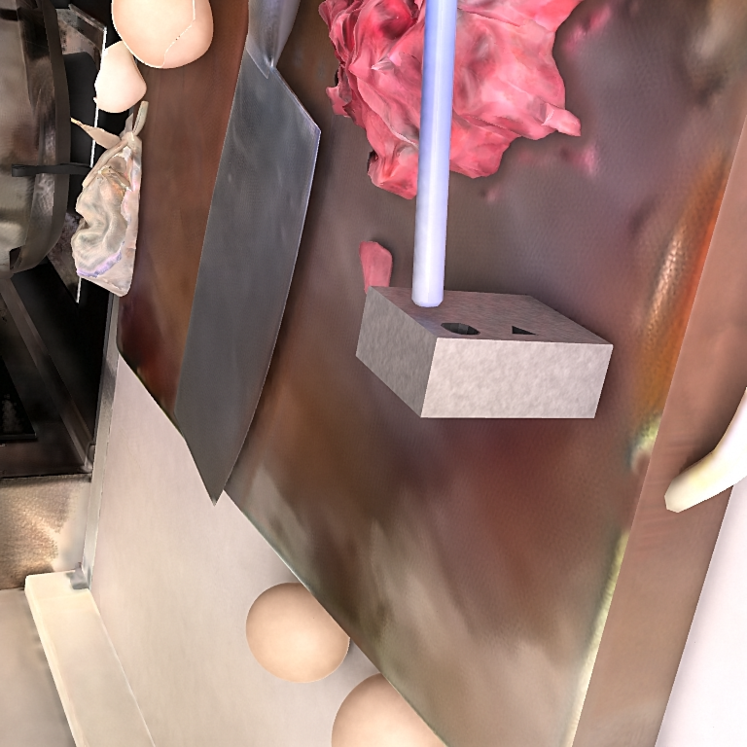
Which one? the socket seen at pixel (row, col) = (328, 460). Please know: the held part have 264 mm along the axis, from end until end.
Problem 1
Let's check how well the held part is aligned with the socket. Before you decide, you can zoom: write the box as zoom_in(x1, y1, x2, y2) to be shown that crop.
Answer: zoom_in(350, 150, 560, 360)
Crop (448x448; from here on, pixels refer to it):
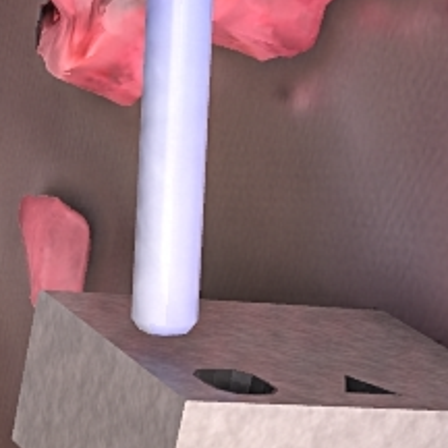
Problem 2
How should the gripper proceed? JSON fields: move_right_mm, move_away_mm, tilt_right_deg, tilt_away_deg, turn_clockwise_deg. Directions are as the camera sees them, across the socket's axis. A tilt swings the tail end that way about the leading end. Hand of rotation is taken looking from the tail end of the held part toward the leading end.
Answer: {"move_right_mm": 9.1, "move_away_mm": -4.6, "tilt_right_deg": 9, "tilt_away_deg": -4, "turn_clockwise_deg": 0}
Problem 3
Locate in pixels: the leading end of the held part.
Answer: [164, 330]
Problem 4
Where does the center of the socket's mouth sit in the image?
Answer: [235, 381]
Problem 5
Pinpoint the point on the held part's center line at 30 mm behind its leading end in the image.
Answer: [176, 65]
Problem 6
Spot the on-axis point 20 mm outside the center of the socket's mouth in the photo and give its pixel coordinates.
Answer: [271, 210]
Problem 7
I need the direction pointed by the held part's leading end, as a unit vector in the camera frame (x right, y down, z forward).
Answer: [-0.03, 0.97, 0.26]
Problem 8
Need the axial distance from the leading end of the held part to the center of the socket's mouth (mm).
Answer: 3.0 mm
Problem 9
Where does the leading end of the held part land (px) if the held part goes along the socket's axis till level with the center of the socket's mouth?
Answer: [159, 355]
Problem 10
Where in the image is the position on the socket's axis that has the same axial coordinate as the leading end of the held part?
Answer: [240, 356]
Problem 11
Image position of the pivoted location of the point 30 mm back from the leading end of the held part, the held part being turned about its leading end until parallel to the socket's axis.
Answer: [215, 72]
